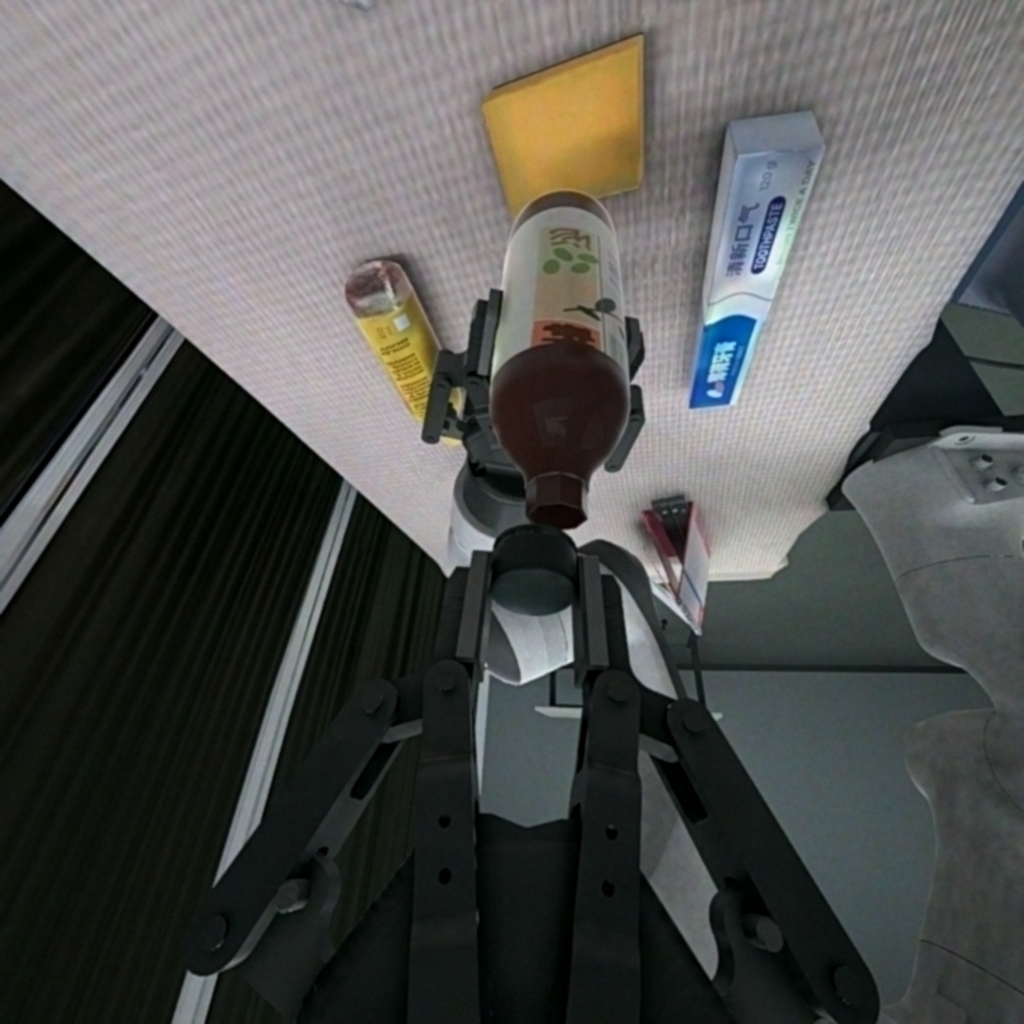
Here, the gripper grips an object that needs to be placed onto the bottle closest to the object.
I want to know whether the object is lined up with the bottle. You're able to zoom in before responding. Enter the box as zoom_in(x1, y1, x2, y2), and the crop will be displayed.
zoom_in(420, 430, 640, 650)
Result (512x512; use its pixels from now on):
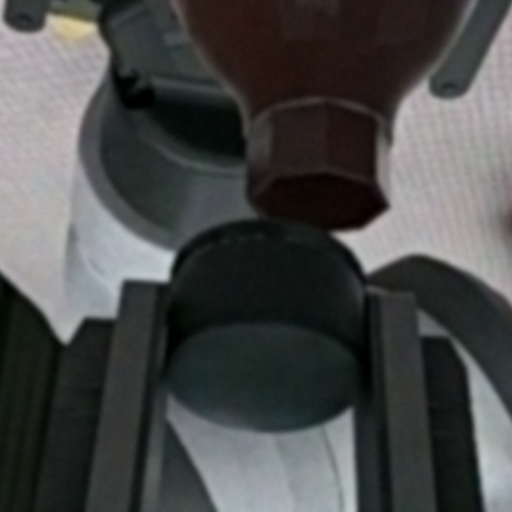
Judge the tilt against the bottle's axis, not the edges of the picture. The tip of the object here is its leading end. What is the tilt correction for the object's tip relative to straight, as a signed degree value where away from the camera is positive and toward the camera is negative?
-15°
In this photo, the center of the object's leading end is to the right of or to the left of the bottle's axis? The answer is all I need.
left
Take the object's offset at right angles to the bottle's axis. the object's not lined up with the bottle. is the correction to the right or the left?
to the right
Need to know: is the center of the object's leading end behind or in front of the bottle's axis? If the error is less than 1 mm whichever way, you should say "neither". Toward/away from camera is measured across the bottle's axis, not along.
in front
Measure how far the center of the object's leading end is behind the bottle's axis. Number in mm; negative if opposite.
-6.0
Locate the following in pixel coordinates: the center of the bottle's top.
x=317, y=203
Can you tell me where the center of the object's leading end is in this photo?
x=266, y=284
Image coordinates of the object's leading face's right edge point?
x=366, y=286
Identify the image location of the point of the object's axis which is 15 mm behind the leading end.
x=263, y=367
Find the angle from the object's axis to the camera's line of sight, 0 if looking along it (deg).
51°
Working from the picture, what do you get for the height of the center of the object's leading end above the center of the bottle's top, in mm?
17.2 mm
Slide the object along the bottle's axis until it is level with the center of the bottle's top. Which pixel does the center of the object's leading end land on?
x=270, y=184
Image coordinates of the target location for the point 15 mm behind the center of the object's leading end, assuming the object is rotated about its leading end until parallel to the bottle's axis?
x=263, y=379
